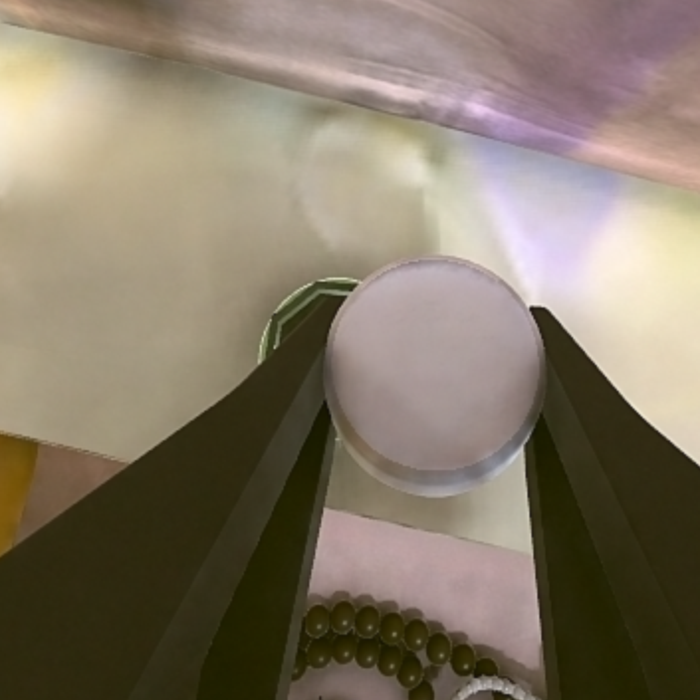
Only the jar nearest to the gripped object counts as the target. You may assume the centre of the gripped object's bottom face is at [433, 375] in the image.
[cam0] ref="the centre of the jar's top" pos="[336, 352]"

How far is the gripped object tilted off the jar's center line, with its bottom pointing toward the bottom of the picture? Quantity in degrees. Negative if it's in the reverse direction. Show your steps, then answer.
Bottom at [433, 375]
10 mm back along its center line: [435, 352]
If it were straight, that would be at [442, 374]
The difference has a component of 22.0 px toward the top of the picture
At about 7.76 px/mm, that's 22.0 / 7.76 = 2.8 mm
Its top leans asin(2.8 / 10) = 16° that way, so its bottom points toward the bottom of the picture
Answer: 16
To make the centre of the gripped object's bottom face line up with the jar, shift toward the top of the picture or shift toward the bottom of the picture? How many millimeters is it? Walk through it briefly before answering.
Bottom at [433, 375], jar at [336, 352]
Gap along the axis ≈ 21.0 mm
Pushed straight on, it lands at [418, 378]
Its miss has a component of 25.5 px toward the bottom of the picture
Scale that way ≈ 5.91 px/mm
Offset = 25.5 / 5.91 = 4.3 mm
Answer: up, 4.3 mm
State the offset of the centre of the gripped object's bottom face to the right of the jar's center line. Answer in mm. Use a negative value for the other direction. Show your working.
Bottom at [433, 375], jar at [336, 352]
Gap along the axis ≈ 21.0 mm
Pushed straight on, it lands at [418, 378]
Its miss has a component of 83.0 px to the right
Scale that way ≈ 5.55 px/mm
Offset = 83.0 / 5.55 = 15.0 mm
Answer: 15.0
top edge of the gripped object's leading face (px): [432, 277]
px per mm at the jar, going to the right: 5.6
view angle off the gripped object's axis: 18 degrees
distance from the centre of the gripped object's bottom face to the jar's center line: 15.6 mm
